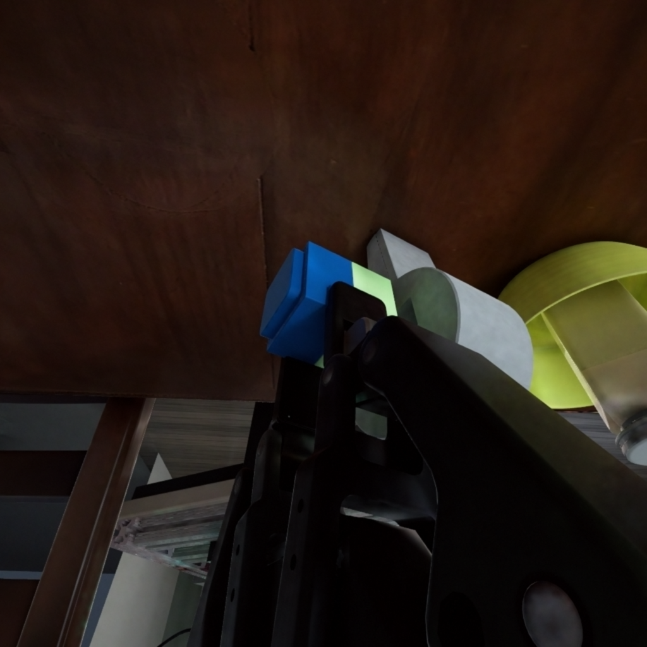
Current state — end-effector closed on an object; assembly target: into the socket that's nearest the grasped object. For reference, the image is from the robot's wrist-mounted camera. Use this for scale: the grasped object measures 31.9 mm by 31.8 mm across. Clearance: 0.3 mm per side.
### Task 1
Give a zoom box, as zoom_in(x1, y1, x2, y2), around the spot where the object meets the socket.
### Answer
zoom_in(220, 200, 500, 480)
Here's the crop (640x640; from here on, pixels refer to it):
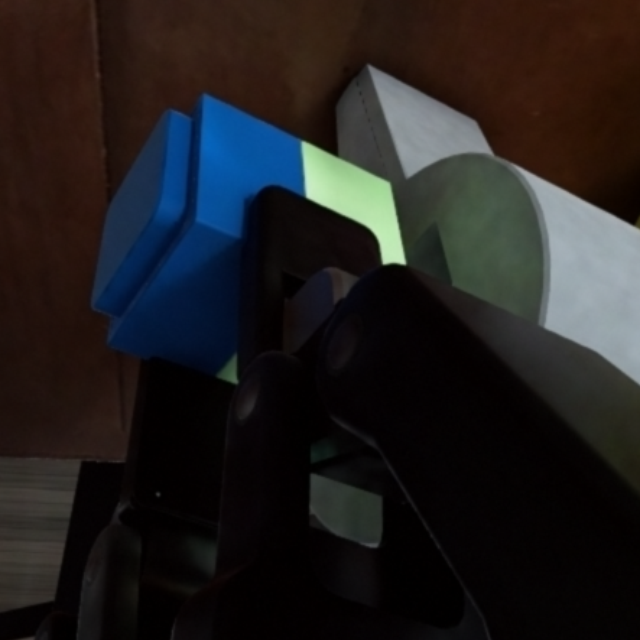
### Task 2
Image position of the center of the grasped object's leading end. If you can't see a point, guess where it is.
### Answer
(347, 297)
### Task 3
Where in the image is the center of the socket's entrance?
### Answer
(394, 337)
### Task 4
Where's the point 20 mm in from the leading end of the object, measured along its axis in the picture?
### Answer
(251, 258)
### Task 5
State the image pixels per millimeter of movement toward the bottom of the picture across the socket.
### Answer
5.5
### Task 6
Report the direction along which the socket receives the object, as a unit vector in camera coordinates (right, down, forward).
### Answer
[0.88, 0.35, 0.33]
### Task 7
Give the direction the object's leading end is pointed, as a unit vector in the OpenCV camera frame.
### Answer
[0.87, 0.34, 0.35]
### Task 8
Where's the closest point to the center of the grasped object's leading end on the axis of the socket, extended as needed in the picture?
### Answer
(346, 318)
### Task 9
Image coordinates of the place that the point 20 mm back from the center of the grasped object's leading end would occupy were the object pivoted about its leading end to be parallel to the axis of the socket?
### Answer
(251, 258)
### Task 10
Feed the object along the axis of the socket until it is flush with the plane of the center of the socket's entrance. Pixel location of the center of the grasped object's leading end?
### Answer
(394, 316)
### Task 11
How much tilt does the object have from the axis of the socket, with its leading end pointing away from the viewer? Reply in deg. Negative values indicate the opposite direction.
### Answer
1
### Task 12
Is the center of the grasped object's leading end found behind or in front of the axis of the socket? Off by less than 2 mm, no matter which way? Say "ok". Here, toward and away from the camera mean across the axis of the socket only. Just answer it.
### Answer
behind
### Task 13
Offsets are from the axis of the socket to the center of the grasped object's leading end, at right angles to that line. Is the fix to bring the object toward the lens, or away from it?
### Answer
Toward the lens, 2.6 mm.
